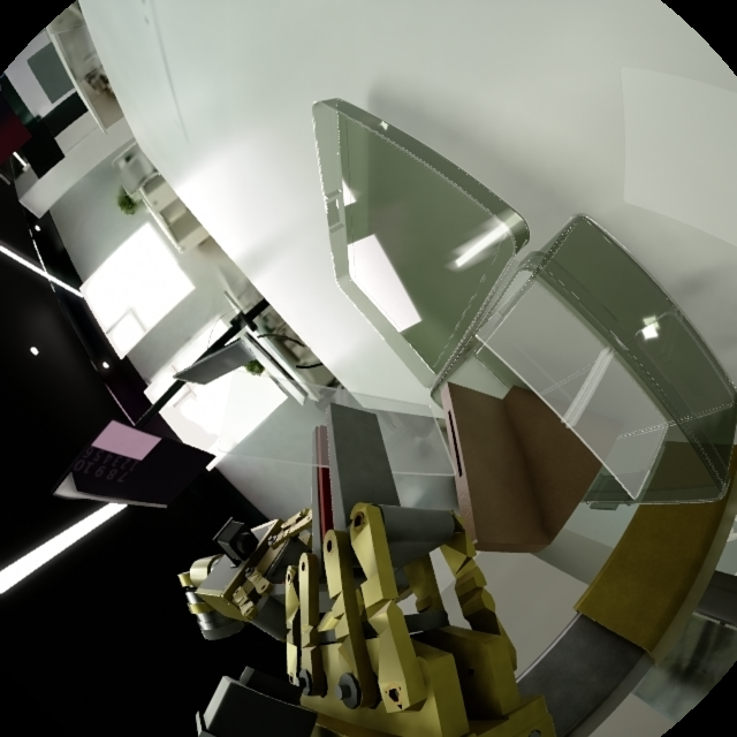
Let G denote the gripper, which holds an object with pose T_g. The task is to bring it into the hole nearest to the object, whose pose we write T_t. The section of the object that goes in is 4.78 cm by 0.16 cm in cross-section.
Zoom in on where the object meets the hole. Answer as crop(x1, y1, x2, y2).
crop(120, 300, 530, 710)
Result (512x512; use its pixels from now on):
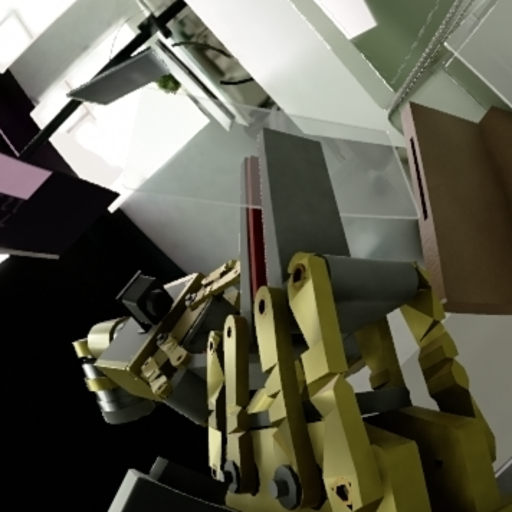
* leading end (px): [403, 171]
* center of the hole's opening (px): [418, 174]
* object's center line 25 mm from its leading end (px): [353, 166]
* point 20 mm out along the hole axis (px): [378, 164]
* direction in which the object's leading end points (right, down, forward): [0.91, 0.20, 0.36]
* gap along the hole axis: 8.8 mm
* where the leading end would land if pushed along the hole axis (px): [420, 176]
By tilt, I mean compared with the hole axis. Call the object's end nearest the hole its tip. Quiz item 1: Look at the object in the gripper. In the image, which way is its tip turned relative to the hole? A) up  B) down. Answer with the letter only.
A
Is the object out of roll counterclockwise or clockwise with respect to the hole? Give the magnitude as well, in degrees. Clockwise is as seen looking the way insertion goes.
1 deg clockwise
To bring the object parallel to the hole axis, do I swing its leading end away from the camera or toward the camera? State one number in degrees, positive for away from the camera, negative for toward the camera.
-12
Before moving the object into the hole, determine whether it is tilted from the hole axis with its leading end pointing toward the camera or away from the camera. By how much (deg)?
12 deg away
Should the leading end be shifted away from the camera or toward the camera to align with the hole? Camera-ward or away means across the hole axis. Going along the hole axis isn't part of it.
away
